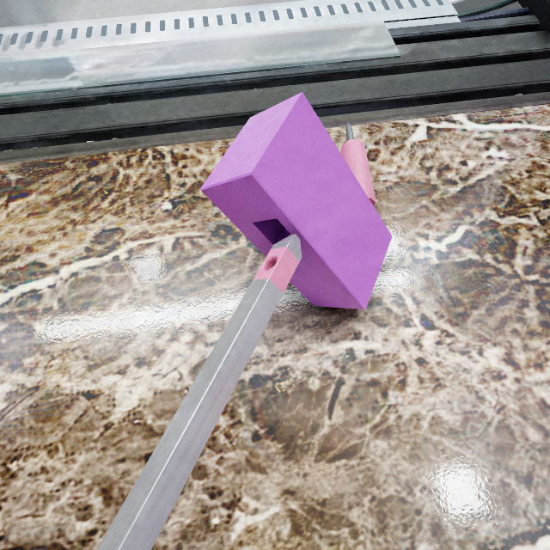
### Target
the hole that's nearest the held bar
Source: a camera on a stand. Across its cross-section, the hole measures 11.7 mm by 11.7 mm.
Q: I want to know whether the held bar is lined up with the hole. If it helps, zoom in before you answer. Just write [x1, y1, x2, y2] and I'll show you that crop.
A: [230, 170, 420, 360]
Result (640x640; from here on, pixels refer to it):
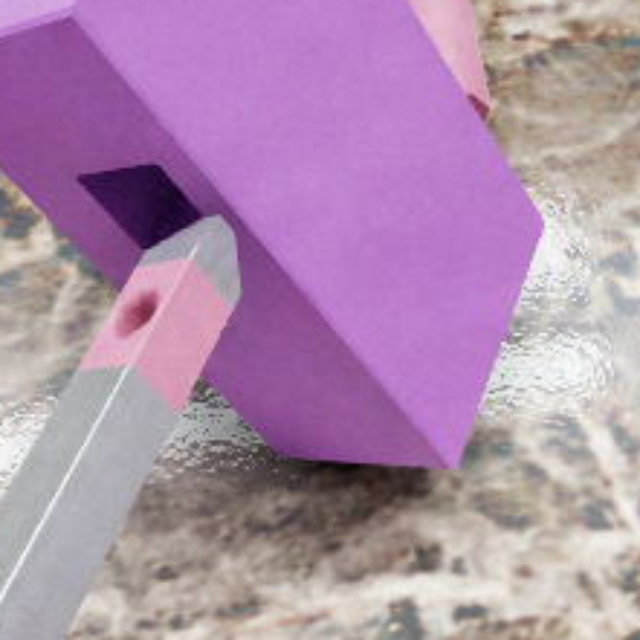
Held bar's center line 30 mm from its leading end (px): (73, 490)
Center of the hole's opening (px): (149, 209)
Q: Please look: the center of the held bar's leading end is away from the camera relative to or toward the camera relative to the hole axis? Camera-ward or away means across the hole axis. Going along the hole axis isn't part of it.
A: Toward
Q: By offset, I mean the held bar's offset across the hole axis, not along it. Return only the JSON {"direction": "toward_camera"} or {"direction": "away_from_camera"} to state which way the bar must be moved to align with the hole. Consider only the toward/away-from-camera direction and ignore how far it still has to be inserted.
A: {"direction": "away_from_camera"}
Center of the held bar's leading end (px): (218, 225)
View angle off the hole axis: 60°
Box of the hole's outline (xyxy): [73, 162, 226, 251]
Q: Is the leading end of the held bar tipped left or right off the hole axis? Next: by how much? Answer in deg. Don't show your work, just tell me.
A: Right, 2°
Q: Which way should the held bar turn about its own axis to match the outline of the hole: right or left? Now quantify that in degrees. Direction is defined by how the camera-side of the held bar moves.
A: Right, 2°
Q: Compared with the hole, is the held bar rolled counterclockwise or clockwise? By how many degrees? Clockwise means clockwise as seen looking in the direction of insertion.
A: Counterclockwise, 2°
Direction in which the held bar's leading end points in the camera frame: [0.42, -0.76, 0.50]
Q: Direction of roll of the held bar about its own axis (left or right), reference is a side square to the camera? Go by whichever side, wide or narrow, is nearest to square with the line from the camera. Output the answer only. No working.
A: Right
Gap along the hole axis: 2.2 mm
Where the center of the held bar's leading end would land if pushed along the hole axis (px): (227, 207)
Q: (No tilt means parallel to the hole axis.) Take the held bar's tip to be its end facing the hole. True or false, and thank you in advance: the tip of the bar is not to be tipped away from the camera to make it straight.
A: True
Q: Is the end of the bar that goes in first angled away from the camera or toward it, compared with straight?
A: away
